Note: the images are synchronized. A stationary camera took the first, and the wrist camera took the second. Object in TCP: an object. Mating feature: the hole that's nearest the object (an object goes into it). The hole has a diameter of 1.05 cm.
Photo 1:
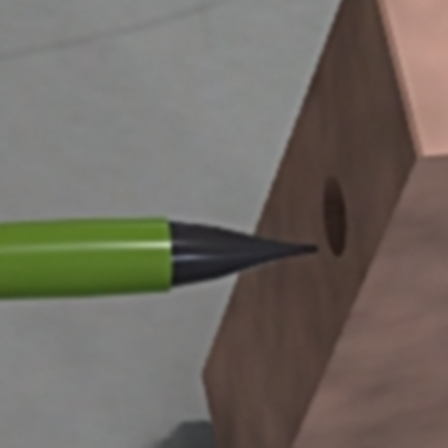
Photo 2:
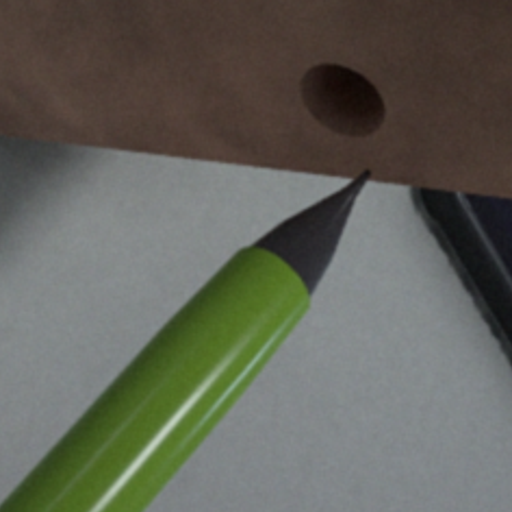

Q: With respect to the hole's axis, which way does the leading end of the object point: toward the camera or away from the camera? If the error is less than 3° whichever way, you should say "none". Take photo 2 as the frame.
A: none
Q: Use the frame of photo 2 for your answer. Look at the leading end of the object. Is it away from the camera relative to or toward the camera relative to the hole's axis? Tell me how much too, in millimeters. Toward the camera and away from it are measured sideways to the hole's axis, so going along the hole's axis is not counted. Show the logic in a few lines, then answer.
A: Photo 2: leading end at [368, 172], hole at [341, 101]
Photo 1: leading end at [317, 248], hole at [334, 216]
Let g be the gap along the axis, d the offset away from photo 2's camera, and s the offset to the right in photo 2
s ≈ 6.8 mm
In photo 2 it looks 4.9 mm out along the axis: 0.75 g + 0.66 d - 0.03 s = 4.9
In photo 1 it looks 3.9 mm across the axis (down is positive): 0.99 d + 0.17 s = 3.9
Solving: g = 4.4 mm, d = 2.8 mm
So: away, 2.8 mm
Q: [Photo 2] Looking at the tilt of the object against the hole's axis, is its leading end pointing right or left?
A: right
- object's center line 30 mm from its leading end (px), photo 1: [80, 258]
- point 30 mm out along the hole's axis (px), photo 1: [106, 235]
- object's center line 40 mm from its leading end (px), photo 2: [137, 434]
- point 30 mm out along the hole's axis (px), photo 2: [207, 299]
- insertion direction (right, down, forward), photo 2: [0.52, -0.70, 0.48]
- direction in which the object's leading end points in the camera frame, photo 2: [0.63, -0.62, 0.48]
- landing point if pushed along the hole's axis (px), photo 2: [383, 146]
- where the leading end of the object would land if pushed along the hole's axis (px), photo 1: [350, 245]
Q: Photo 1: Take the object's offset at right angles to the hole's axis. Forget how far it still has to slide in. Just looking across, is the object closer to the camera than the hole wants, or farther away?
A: closer
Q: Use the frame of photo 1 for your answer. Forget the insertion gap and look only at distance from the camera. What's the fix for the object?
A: Move it away from the camera.
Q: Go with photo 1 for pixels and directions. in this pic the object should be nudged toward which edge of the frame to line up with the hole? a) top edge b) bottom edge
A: a
